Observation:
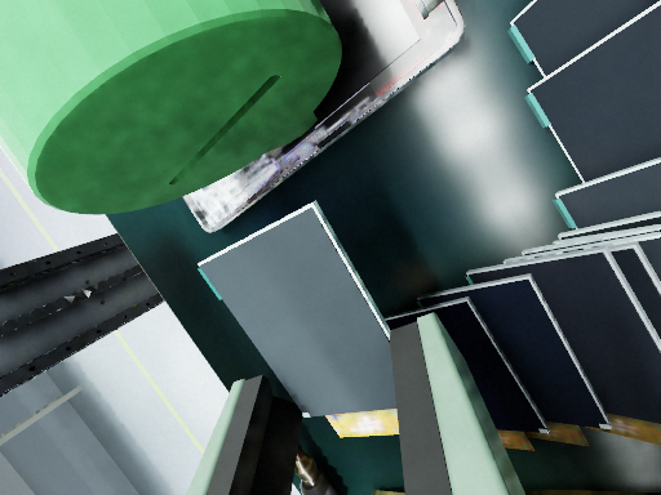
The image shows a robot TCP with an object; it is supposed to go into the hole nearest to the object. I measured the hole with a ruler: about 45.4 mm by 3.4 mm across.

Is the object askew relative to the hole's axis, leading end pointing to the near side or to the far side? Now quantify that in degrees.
6.3° to the near side
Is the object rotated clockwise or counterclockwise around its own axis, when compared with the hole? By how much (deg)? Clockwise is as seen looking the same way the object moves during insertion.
1.3° clockwise
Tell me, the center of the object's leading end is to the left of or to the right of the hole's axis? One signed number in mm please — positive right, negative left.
-6.9
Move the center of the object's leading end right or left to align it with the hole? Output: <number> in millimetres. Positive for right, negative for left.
6.9
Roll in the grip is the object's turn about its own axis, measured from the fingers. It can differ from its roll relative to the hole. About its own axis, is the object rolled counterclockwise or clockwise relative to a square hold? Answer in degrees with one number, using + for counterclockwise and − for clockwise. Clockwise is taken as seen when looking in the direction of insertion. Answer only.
8.3
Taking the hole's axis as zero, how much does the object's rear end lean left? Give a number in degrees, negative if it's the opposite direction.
-0.4
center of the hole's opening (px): (215, 138)
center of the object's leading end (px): (245, 237)
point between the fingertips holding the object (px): (340, 370)
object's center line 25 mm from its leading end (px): (296, 314)
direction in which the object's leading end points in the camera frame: [-0.50, -0.84, -0.21]
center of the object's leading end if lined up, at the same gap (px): (268, 222)
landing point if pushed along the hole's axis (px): (192, 154)
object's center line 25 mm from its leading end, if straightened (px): (297, 317)
